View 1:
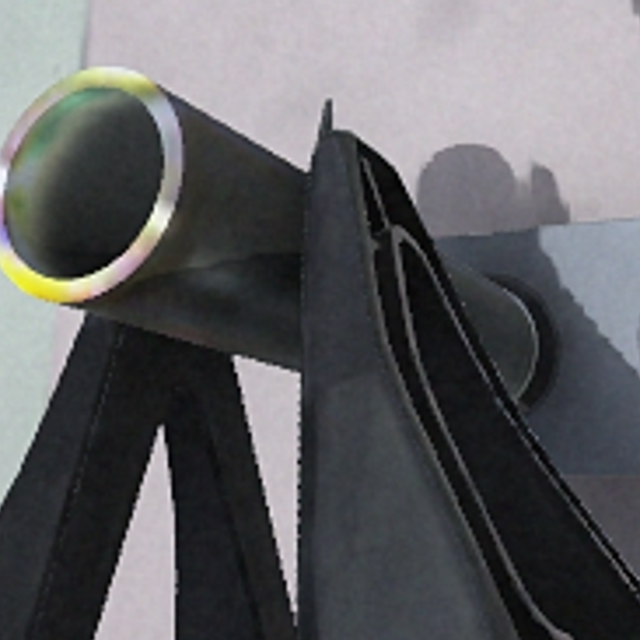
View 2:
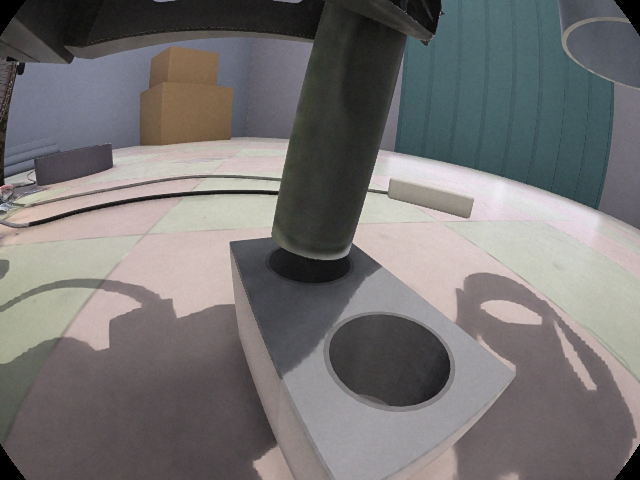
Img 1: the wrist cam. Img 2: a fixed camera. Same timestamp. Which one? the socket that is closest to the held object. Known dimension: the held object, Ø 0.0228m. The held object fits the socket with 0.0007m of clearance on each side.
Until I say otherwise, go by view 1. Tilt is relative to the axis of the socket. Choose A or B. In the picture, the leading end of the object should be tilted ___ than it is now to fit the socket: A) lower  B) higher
B
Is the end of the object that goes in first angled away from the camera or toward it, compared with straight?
away
